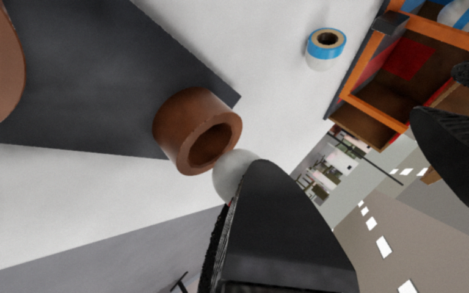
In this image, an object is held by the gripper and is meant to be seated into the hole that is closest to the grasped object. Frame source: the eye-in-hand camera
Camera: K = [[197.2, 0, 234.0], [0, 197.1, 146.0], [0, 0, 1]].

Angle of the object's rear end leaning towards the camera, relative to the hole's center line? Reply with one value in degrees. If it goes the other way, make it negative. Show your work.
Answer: Leading end at (220,157)
10 mm back along its center line: (234,171)
If it were straight, that would be at (233,170)
The difference has a component of 1.2 px farther from the camera
At about 0.72 px/mm, that's 1.2 / 0.72 = 1.7 mm
Its rear end leans asin(1.7 / 10) = 10° that way, so its leading end points closer to the camera
Answer: -10
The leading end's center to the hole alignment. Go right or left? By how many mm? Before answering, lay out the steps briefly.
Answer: Leading end at (220,157), hole at (212,146)
Gap along the axis ≈ 7.7 mm
Pushed straight in, it lands at (211,147)
Its miss has a component of 1.5 px left
Scale that way ≈ 1.93 px/mm
Offset = 1.5 / 1.93 = 0.8 mm
Answer: Right, 0.8 mm
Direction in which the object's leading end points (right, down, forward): [-0.70, -0.67, 0.27]
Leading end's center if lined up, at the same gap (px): (222,156)
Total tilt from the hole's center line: 10°
